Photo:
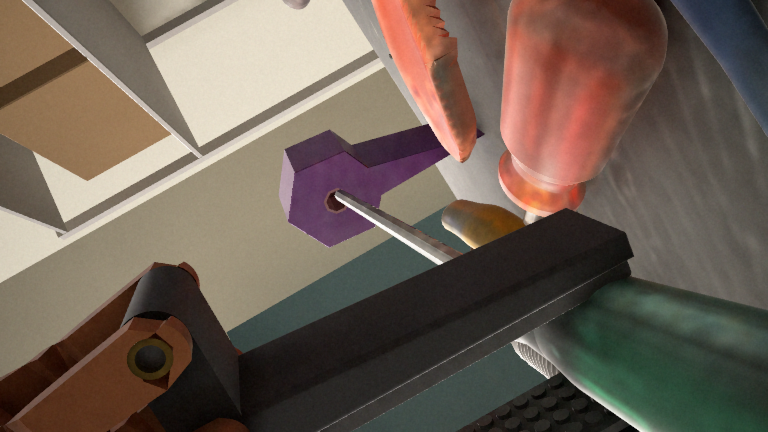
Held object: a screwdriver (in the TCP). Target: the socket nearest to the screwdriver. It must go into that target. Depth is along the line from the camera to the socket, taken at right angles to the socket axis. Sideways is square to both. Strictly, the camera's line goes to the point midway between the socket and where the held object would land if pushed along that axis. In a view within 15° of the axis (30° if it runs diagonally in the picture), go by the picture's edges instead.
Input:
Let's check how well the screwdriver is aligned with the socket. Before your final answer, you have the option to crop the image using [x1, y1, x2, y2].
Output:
[280, 130, 380, 230]
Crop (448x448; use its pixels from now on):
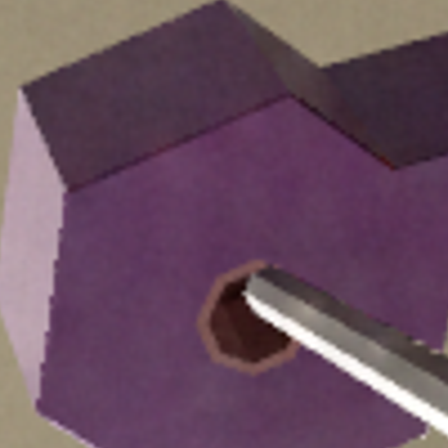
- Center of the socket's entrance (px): (255, 318)
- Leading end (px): (269, 291)
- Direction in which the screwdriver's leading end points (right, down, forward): [-0.34, -0.16, 0.93]
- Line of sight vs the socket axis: 26°
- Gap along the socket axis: 1.21 cm
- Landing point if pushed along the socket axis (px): (243, 245)
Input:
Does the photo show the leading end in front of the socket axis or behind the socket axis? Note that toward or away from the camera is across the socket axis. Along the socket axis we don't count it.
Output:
In front
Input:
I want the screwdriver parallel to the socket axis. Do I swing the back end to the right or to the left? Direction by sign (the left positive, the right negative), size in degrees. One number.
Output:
10
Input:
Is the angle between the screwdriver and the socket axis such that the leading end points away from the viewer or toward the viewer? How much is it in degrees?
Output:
11° away
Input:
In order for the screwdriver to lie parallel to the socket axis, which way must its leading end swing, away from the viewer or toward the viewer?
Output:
Toward
